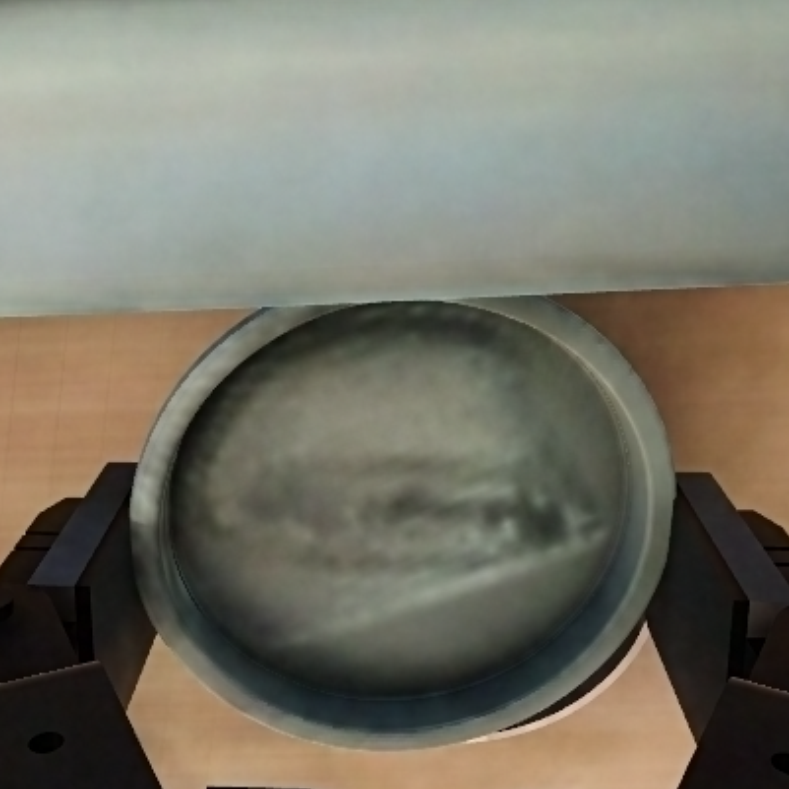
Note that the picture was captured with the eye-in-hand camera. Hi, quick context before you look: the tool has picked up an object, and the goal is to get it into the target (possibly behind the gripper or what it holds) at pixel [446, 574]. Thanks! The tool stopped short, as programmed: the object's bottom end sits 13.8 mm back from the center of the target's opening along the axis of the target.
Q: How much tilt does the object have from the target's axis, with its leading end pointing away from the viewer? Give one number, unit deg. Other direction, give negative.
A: 1.4

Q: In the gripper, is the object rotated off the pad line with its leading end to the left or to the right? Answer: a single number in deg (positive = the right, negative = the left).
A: -6.4
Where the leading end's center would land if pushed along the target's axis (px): (401, 443)
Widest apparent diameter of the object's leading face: 447 px
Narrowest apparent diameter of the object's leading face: 391 px

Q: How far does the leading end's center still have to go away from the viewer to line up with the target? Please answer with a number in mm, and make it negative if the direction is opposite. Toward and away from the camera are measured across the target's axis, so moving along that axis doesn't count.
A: 21.4
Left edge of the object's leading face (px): (173, 508)
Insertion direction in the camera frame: [0.06, -0.36, 0.93]
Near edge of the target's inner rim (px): (448, 386)
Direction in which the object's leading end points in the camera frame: [-0.07, -0.34, 0.94]
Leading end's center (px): (399, 496)

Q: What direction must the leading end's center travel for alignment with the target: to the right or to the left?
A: Right

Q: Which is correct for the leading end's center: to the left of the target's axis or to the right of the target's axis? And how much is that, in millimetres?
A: 6.4 mm left

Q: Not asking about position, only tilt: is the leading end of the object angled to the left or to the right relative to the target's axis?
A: Left
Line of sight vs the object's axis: 30.9°
